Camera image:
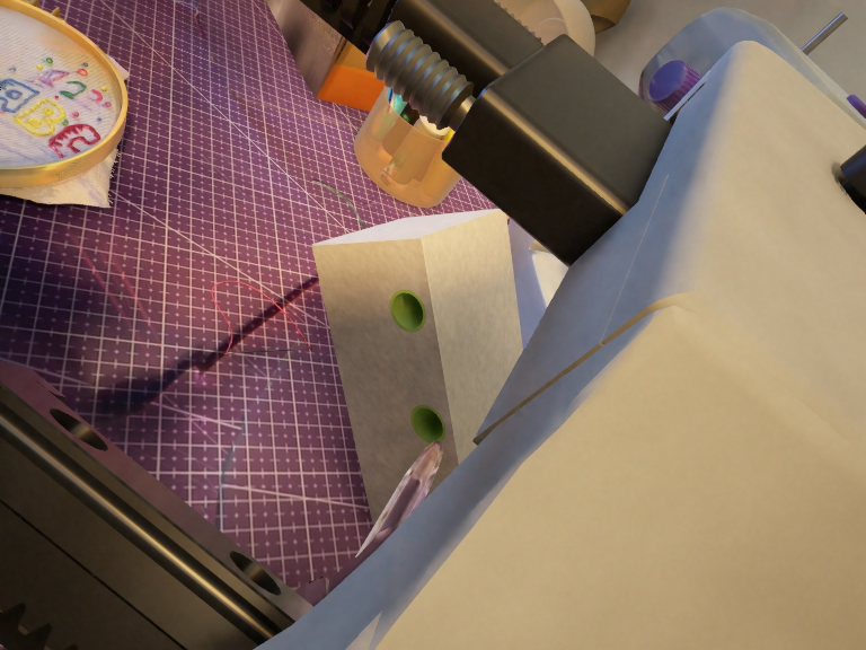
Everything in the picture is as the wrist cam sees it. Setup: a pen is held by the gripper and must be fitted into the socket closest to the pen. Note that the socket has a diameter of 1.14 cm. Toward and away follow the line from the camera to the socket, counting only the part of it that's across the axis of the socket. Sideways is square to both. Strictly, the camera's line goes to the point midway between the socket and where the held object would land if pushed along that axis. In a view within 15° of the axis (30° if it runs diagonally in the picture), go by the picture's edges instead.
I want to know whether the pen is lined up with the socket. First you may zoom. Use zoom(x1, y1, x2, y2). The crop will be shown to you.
zoom(350, 350, 510, 510)
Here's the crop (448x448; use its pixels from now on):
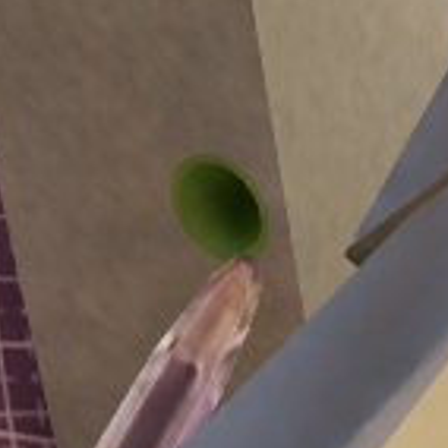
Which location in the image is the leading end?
[251, 260]
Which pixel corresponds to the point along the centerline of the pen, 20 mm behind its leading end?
[178, 388]
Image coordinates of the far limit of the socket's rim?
[192, 231]
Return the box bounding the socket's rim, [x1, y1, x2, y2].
[178, 162, 261, 254]
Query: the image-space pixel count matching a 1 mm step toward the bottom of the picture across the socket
8.9
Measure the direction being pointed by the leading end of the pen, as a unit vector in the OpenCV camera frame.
[0.37, -0.48, 0.79]
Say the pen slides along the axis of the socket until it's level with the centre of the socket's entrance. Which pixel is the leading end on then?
[267, 247]
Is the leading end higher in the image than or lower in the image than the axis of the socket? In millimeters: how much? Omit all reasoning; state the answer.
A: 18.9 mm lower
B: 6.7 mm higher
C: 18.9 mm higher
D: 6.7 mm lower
D
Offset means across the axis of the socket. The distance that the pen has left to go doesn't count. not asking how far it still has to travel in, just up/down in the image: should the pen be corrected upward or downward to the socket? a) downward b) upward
b
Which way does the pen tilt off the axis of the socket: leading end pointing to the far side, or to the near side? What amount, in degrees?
far side, 2 deg
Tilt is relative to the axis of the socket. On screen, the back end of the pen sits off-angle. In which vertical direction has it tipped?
Down
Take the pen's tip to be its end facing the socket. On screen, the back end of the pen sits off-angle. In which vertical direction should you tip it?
Up
